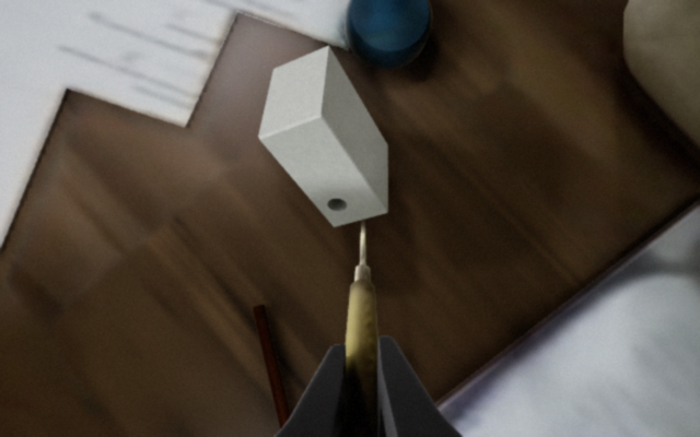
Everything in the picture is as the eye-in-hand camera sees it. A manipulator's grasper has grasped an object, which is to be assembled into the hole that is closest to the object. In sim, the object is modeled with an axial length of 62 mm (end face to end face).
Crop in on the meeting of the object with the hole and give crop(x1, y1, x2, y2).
crop(270, 170, 400, 300)
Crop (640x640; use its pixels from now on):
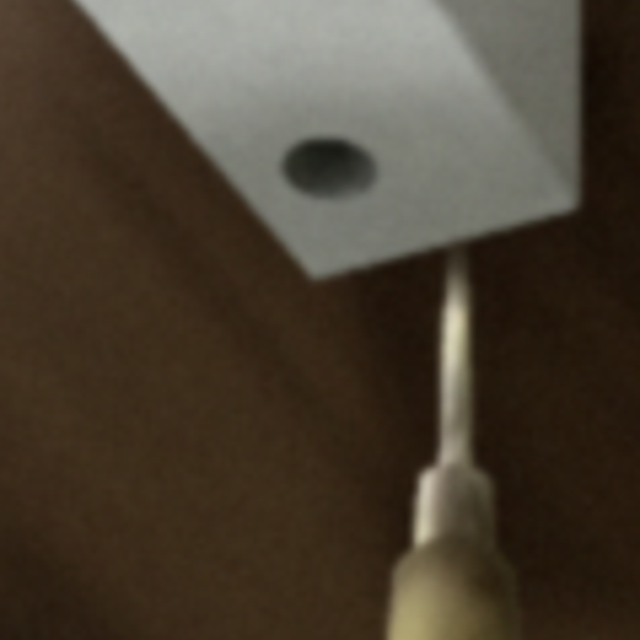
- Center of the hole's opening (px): (329, 169)
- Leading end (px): (457, 238)
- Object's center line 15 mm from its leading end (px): (456, 457)
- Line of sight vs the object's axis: 54 deg
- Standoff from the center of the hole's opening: 0.9 mm
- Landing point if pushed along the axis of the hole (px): (458, 226)
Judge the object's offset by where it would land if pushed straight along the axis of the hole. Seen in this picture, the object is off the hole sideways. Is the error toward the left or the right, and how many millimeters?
Toward the right, 7.7 mm
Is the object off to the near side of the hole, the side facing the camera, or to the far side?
far
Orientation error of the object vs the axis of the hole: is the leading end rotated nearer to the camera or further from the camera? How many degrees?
2 deg nearer
